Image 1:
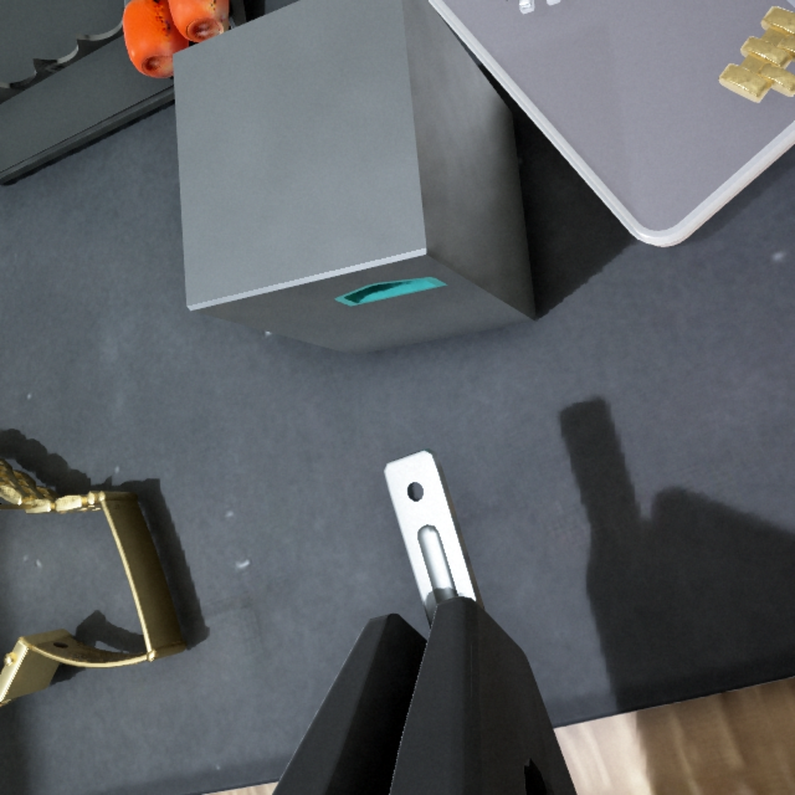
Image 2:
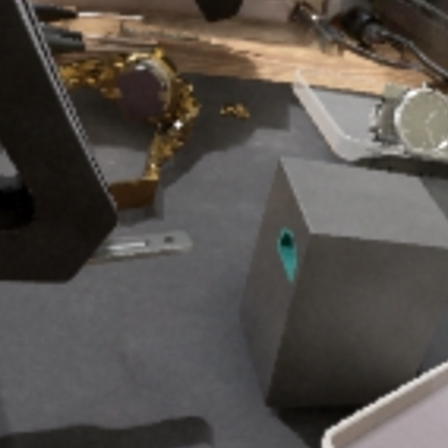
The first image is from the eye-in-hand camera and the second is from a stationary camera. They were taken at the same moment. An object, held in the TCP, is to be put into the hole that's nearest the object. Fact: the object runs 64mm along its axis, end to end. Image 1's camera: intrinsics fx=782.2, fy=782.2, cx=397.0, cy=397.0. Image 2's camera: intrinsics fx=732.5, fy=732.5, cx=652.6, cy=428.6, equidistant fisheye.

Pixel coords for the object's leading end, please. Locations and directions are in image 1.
(407, 455)
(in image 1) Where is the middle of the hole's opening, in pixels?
(385, 290)
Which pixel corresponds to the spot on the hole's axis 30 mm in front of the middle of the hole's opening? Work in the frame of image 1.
(409, 545)
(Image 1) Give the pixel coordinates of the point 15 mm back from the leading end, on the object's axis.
(446, 585)
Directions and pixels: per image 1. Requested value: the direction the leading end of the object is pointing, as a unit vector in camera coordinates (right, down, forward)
[-0.29, -0.95, 0.16]
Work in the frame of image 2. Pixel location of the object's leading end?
(190, 240)
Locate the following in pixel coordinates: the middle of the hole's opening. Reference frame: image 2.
(288, 249)
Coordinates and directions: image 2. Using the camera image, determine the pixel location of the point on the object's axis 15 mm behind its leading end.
(112, 249)
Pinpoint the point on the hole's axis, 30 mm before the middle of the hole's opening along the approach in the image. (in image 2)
(135, 239)
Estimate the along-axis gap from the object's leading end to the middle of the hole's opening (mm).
19.9 mm
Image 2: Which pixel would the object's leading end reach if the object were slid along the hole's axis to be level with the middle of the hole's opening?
(291, 247)
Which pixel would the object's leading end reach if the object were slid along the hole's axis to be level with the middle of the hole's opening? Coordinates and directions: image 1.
(391, 285)
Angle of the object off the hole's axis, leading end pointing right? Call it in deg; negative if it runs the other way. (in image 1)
-11
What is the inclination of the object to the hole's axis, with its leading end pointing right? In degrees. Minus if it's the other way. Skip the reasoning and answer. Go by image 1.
-11
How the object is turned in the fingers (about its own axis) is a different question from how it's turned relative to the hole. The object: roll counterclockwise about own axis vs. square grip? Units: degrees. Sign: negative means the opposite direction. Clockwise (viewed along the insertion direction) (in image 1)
+6
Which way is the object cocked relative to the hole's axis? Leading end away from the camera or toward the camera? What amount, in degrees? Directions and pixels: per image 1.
away, 1°
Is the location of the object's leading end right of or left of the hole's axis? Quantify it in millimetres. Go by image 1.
right, 0.7 mm
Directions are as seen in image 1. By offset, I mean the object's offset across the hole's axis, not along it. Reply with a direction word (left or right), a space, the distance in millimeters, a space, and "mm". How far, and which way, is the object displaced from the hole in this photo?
right 0.7 mm
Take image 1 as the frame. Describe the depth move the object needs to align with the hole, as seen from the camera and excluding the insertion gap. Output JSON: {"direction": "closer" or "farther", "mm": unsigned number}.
{"direction": "farther", "mm": 1.8}
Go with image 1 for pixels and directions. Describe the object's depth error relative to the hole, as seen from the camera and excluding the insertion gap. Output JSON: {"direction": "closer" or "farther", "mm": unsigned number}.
{"direction": "closer", "mm": 1.8}
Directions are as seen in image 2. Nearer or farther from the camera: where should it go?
farther
